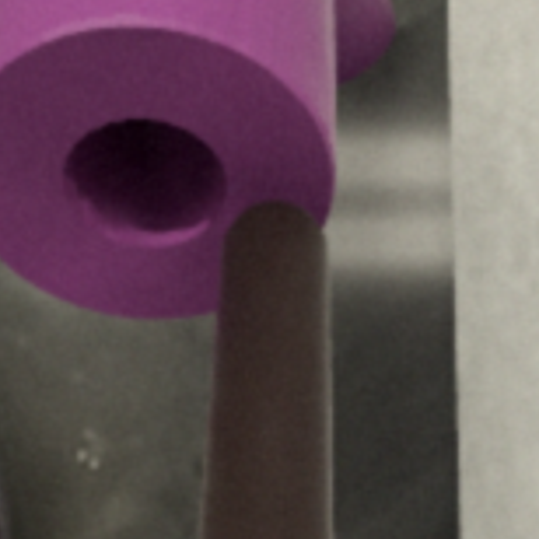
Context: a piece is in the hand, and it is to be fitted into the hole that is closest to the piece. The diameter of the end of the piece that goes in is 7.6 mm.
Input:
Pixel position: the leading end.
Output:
[276, 227]

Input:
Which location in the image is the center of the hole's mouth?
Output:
[144, 185]

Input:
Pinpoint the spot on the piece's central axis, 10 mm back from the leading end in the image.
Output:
[271, 349]

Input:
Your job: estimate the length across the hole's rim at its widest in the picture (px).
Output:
166

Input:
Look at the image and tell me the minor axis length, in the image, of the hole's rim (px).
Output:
127

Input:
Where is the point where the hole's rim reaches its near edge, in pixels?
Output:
[144, 118]

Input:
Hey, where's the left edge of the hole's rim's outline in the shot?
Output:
[61, 181]

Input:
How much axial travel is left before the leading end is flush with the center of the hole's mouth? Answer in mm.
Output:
0.8 mm

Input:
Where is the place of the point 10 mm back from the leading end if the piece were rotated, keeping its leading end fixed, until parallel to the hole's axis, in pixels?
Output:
[275, 349]

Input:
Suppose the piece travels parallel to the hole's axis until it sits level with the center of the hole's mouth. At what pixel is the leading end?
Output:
[276, 217]

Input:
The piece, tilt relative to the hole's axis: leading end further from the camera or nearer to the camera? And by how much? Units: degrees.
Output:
0°

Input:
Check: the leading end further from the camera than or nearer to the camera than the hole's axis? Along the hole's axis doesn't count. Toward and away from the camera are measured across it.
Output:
Further

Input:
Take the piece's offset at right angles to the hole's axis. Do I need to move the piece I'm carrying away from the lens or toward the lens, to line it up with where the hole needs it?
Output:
I need to move it toward the lens.

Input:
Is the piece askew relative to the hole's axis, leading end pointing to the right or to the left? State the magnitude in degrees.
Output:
1° right
